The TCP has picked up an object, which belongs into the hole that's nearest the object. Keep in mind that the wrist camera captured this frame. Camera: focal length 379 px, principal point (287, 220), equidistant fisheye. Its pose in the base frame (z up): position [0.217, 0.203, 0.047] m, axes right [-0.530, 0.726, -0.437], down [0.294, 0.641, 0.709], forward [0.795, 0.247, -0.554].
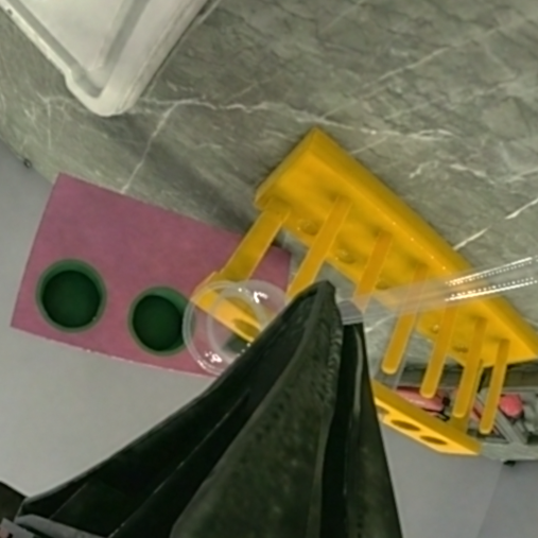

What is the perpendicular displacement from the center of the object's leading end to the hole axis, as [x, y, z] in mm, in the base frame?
[0.0, -4.3, -8.0]
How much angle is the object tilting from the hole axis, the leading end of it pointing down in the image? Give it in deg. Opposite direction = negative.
1.2
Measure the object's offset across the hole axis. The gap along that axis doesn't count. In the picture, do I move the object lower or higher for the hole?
Move it higher in the picture.
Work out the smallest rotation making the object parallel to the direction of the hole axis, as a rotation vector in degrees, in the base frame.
[0, 4, 5]
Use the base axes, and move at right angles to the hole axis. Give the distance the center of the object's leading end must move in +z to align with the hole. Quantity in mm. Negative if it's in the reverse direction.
-8
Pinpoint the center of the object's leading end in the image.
(226, 328)
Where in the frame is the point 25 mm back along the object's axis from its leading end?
(263, 324)
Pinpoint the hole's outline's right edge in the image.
(191, 324)
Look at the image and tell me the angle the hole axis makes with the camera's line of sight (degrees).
13.9
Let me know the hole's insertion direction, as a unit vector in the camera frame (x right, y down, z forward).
[-0.53, 0.29, 0.80]
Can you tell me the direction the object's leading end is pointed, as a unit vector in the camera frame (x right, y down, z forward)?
[-0.63, 0.29, 0.72]
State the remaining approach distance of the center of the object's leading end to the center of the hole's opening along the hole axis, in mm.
Hard to tell when looking along the axis: roughly 88 to 114 mm. A side view would help.
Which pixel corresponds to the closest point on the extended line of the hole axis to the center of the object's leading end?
(227, 305)
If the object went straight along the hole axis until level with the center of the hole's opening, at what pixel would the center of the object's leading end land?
(161, 335)
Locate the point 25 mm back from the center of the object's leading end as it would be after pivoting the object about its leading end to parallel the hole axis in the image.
(256, 325)
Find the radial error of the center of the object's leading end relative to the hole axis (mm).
9
